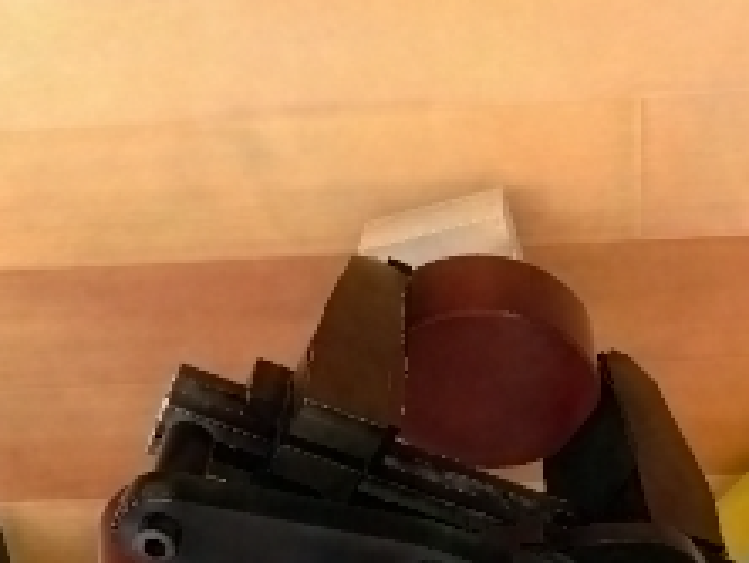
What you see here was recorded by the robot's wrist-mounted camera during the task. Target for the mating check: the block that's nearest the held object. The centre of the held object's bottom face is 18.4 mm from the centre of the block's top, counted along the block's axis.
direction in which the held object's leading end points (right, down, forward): [0.07, -0.67, 0.74]
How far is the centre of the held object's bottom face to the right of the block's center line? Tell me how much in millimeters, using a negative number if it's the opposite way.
6.5
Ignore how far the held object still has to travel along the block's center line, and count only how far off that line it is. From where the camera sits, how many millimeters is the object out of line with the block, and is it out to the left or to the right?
6.5 mm, to the right
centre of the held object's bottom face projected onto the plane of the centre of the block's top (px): (484, 290)
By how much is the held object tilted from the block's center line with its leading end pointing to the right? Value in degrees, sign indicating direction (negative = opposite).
1.9
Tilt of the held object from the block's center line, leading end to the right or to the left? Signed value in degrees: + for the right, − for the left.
1.9
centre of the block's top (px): (450, 298)
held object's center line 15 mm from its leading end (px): (478, 394)
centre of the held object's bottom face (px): (483, 334)
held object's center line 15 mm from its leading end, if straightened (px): (482, 376)
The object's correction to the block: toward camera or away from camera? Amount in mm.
Away from camera, 2.2 mm.
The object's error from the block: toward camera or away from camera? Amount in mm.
Toward camera, 2.2 mm.
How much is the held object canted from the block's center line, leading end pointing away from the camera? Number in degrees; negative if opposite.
-15.8
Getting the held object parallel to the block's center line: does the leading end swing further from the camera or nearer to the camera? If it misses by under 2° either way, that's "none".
further
